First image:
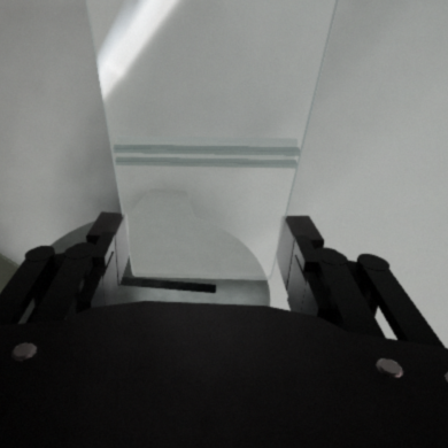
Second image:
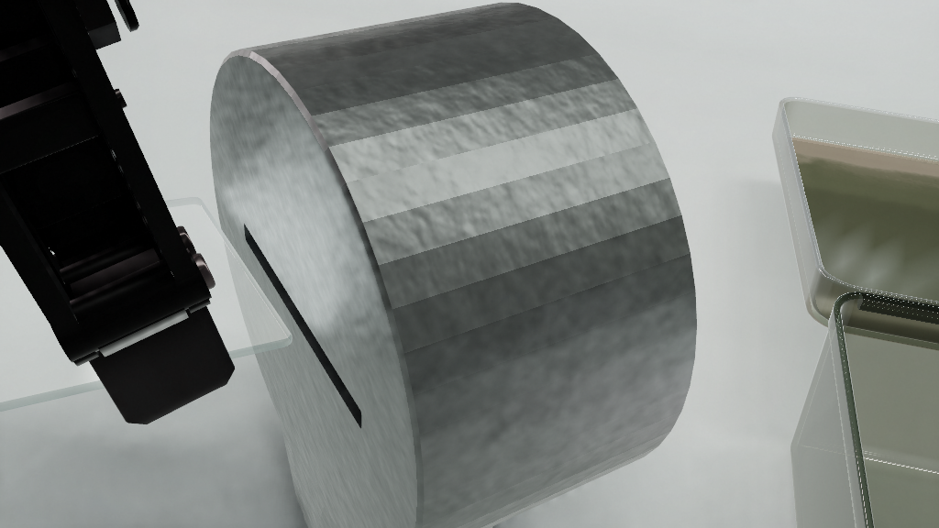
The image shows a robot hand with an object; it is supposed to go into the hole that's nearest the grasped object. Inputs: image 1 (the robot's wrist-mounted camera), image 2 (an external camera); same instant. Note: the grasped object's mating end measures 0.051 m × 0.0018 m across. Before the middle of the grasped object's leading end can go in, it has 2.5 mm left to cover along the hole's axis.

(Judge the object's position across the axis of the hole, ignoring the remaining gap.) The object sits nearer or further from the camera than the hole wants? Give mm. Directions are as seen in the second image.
Further, 17.4 mm.
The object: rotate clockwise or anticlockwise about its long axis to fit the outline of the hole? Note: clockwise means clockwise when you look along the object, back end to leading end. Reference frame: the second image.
Clockwise
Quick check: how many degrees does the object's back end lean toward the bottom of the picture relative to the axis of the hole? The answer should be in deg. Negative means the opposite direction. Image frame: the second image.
-5
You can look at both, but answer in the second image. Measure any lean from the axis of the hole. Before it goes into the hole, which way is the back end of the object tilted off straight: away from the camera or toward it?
The back end is tilted 5° toward the camera.
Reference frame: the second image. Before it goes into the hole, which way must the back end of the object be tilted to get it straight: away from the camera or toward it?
The back end must be tilted 5° away from the camera.
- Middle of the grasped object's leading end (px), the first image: [201, 277]
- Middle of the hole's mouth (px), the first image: [144, 282]
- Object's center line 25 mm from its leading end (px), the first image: [202, 229]
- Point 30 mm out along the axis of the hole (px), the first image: [138, 218]
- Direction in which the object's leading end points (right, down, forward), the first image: [0.01, 0.70, 0.72]
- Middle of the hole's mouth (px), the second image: [296, 316]
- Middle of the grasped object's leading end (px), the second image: [243, 263]
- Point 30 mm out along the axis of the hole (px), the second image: [122, 371]
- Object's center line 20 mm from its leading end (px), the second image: [135, 282]
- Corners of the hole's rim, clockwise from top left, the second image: [243, 222], [361, 412], [361, 430], [245, 239]
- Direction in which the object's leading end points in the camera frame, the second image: [0.84, -0.17, 0.51]
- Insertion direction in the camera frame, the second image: [0.86, -0.27, 0.43]
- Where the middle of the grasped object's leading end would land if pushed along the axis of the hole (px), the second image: [256, 259]
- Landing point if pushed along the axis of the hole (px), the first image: [201, 281]
